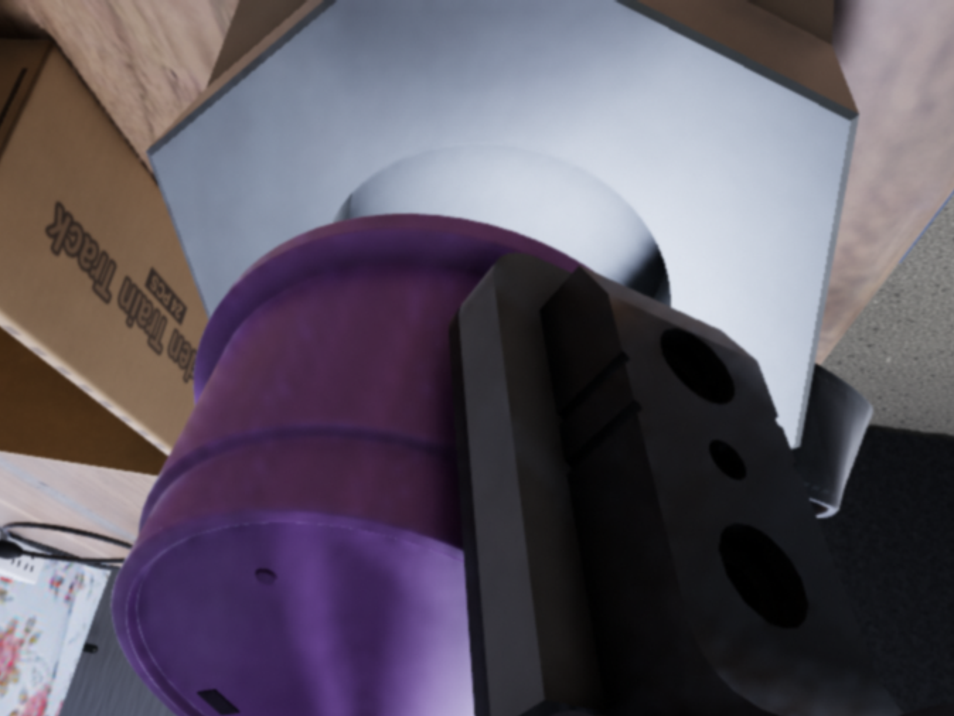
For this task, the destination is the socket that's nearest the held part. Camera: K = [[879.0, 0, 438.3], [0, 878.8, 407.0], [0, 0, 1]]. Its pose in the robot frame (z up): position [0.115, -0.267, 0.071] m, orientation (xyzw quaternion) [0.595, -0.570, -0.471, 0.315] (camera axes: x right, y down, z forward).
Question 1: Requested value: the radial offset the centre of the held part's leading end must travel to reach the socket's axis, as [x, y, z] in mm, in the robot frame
[-14.8, 0.4, 7.2]
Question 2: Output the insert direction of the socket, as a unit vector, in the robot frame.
[-0.44, 0.04, -0.90]
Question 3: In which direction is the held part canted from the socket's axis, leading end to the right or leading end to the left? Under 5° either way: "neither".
neither
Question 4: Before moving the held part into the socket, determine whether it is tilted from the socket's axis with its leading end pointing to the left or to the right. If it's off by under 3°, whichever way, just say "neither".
neither
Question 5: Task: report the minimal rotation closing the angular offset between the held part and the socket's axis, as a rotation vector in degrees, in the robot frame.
[1, -1, 0]
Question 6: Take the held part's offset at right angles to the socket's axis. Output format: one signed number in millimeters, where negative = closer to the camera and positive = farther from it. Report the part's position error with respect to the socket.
-16.3
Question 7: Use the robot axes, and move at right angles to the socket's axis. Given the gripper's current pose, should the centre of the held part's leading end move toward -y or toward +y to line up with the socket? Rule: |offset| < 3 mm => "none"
none
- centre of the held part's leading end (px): (439,434)
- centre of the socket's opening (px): (489,308)
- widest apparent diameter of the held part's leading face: 501 px
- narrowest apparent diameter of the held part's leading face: 362 px
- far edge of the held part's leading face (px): (404,577)
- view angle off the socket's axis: 36°
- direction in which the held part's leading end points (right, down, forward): [0.20, -0.65, 0.73]
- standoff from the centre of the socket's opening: 48.9 mm
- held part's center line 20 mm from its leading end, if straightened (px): (403,568)
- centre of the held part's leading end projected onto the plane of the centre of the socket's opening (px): (496,223)
